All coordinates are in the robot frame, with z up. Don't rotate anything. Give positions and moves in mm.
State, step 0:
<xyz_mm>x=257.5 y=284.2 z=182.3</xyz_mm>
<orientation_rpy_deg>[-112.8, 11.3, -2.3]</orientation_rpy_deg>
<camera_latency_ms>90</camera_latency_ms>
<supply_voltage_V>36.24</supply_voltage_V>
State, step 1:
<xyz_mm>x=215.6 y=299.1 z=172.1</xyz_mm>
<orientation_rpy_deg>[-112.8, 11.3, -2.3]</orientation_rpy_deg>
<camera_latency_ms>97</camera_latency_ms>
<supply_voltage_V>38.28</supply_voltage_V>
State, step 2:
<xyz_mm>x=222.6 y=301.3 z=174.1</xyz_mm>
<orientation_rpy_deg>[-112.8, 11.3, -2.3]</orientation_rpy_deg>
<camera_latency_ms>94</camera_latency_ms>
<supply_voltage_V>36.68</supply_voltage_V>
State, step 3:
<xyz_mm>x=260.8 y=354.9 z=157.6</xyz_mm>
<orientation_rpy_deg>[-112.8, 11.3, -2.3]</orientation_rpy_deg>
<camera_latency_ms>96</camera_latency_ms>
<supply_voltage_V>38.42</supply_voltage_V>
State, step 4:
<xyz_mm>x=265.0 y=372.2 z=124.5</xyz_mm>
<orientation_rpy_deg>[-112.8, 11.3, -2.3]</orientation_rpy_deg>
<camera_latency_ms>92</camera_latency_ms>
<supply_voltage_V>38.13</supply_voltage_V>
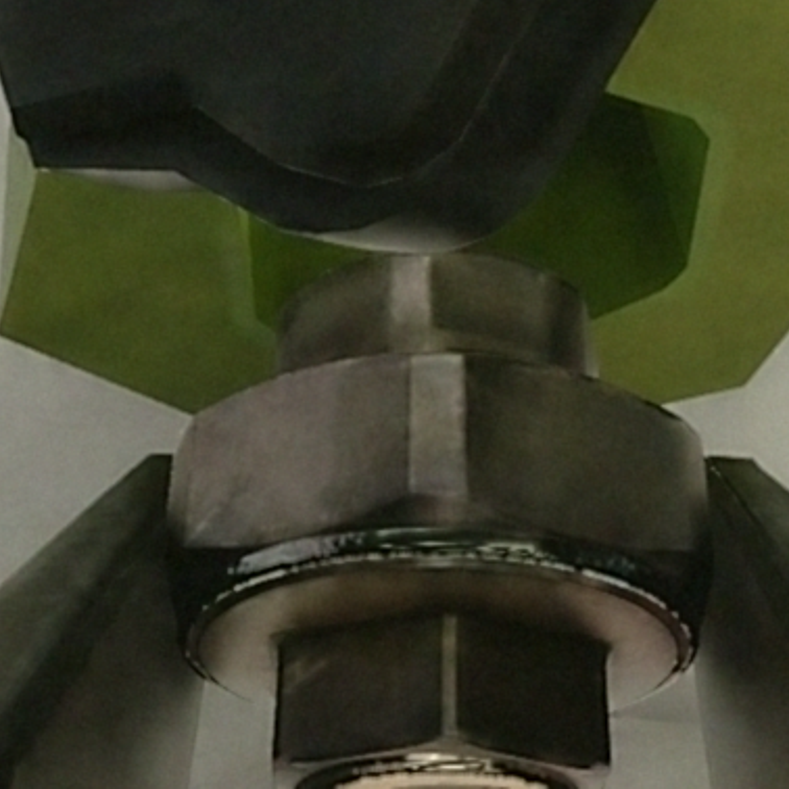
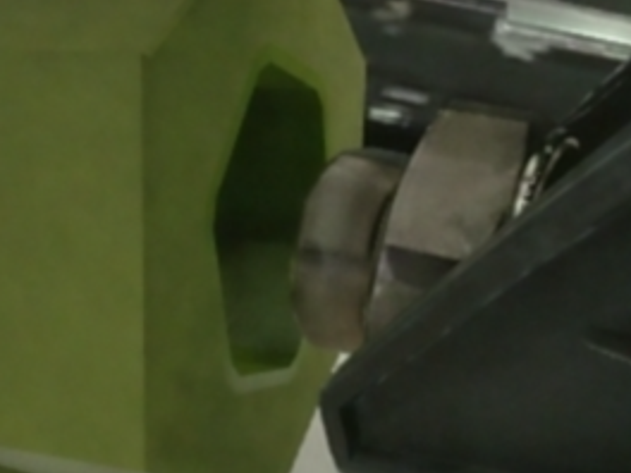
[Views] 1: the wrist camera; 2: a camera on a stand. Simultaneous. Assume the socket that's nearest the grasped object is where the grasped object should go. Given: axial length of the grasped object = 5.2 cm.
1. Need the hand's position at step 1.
x=215.6 y=299.1 z=172.1

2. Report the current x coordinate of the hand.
265.0

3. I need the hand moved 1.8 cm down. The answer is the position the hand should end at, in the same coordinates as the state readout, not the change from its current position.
x=265.0 y=372.2 z=106.5
